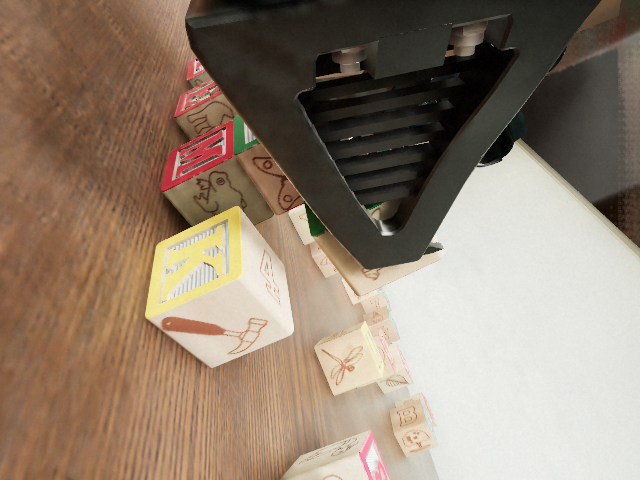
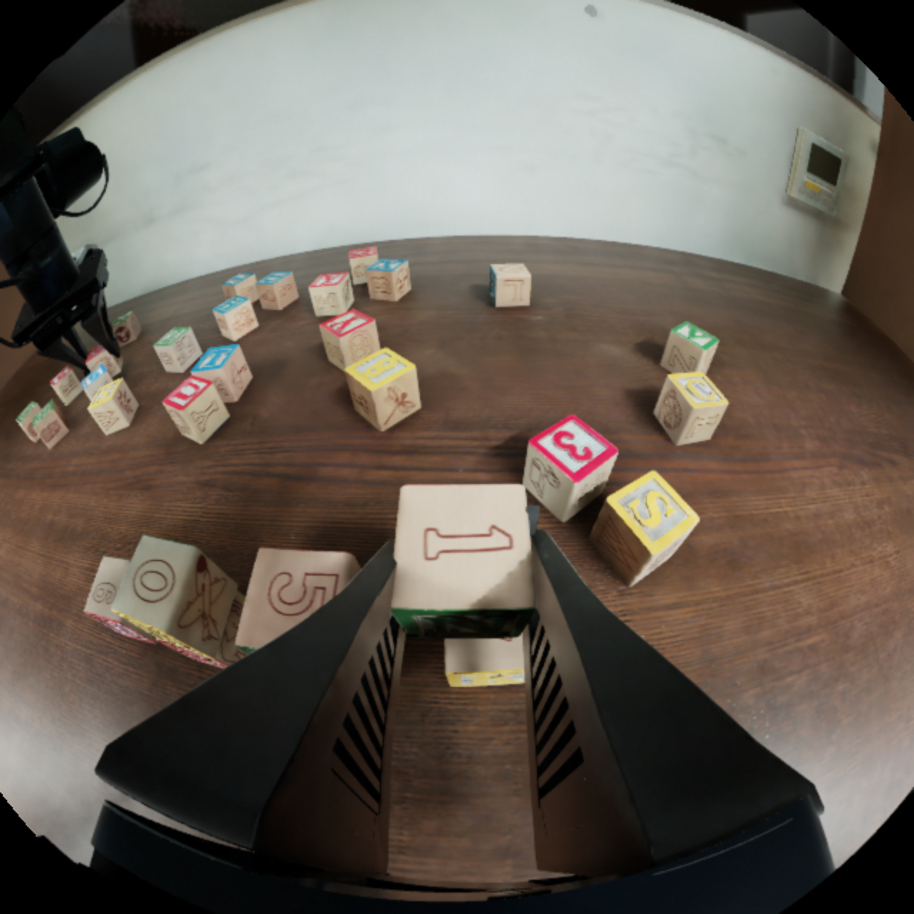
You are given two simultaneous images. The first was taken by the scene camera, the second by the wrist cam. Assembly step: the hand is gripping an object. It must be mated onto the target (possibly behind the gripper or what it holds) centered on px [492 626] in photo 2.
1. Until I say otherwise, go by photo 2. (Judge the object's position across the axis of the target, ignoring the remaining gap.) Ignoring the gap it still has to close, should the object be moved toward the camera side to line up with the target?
Yes

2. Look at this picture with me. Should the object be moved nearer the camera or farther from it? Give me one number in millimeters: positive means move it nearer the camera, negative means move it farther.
+5.8 mm

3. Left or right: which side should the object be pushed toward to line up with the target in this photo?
right

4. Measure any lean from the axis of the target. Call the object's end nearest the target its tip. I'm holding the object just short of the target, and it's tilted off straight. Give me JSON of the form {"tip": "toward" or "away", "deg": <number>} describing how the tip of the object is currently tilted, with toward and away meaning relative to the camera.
{"tip": "away", "deg": 4}

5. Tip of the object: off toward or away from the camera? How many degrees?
Away, 4°

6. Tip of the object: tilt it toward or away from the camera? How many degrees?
Toward, 4°

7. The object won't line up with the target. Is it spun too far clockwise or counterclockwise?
It's spun 2° too far clockwise.

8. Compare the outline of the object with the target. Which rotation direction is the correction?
Counterclockwise

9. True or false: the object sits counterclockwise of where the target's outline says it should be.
False.
